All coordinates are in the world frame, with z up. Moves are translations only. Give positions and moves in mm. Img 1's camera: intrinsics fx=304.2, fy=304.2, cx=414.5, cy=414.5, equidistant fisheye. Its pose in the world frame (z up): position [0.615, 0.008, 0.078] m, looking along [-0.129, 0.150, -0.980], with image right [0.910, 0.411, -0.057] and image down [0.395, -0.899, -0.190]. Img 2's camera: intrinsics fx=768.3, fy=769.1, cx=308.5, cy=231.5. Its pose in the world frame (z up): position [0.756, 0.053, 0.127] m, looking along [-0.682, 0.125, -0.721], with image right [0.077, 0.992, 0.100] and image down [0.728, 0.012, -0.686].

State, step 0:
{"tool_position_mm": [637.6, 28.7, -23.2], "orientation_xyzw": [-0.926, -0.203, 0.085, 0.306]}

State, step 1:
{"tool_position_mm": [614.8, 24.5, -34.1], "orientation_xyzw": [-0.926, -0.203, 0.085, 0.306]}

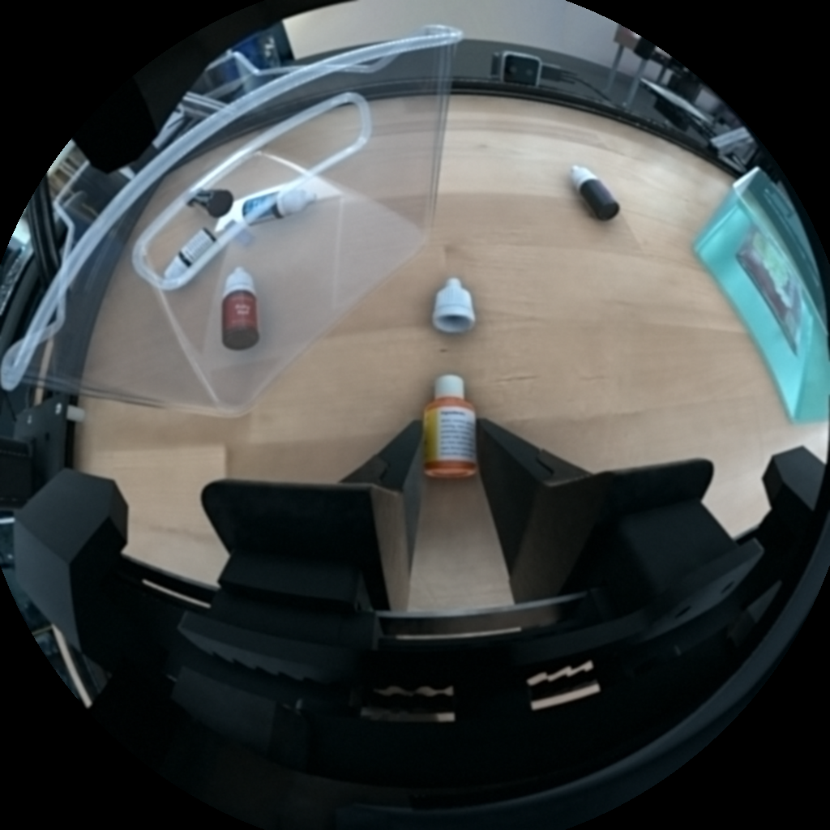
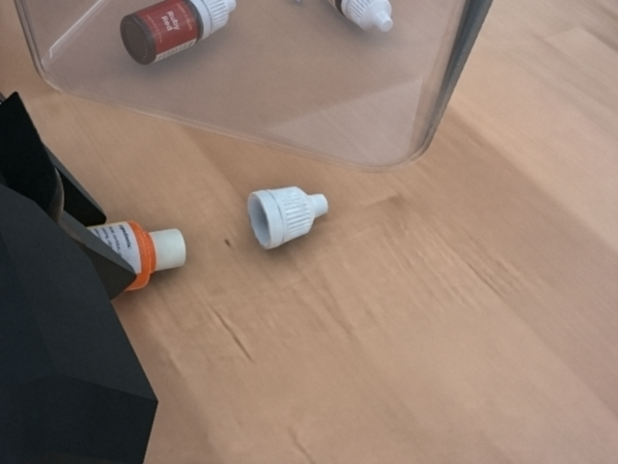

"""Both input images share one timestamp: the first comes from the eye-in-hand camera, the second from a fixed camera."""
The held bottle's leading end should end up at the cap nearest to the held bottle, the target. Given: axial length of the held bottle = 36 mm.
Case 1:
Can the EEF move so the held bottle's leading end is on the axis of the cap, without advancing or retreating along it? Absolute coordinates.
[616.2, 25.1, -30.8]

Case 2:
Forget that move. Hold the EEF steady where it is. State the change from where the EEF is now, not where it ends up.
[0.0, 0.0, 0.0]

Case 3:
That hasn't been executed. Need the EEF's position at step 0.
[637.6, 28.7, -23.2]
